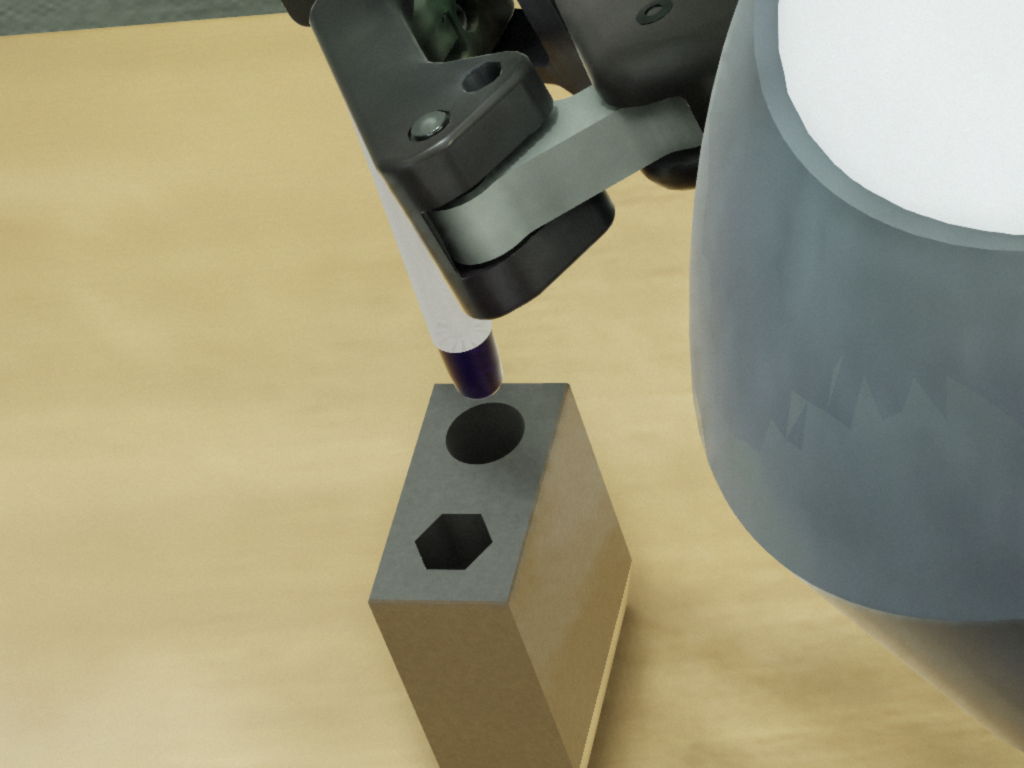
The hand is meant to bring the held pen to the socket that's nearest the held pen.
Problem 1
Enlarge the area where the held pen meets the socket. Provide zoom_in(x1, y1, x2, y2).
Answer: zoom_in(360, 220, 650, 510)
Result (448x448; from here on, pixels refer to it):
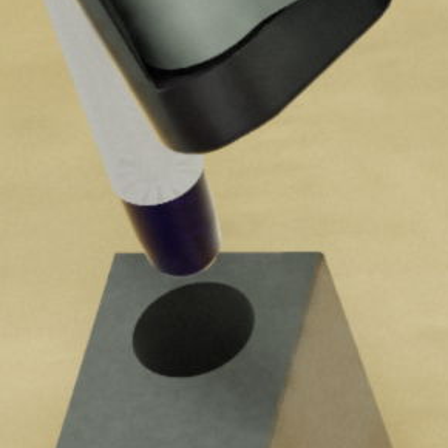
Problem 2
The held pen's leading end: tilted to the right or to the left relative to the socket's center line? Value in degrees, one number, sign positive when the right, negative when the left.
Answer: -1
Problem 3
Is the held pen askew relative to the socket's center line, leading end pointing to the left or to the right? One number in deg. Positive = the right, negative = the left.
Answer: -1
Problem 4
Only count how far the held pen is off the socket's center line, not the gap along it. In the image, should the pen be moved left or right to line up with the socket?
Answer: Left
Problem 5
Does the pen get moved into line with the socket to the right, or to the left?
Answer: left
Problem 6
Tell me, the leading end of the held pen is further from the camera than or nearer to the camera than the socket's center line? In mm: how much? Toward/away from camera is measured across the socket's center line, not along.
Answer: 2 mm nearer
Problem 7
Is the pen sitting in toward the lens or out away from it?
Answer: in
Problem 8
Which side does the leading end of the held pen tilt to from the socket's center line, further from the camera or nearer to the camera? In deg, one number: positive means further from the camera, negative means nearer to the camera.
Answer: 0
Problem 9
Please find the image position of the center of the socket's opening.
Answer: (193, 329)
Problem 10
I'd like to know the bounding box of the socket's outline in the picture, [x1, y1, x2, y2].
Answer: [132, 282, 254, 377]
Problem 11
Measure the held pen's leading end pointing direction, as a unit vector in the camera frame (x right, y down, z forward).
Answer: [0.23, 0.68, 0.70]
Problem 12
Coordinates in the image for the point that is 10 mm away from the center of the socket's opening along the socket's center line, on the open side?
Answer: (170, 269)
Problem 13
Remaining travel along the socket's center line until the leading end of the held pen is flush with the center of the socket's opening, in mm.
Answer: 12 mm
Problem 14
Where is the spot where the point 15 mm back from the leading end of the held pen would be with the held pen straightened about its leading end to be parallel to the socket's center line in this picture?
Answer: (154, 167)
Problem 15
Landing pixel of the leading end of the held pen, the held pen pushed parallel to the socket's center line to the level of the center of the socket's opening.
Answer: (217, 333)
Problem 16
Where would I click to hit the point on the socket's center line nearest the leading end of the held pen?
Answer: (165, 256)
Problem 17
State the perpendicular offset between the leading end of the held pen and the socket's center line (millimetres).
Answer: 3
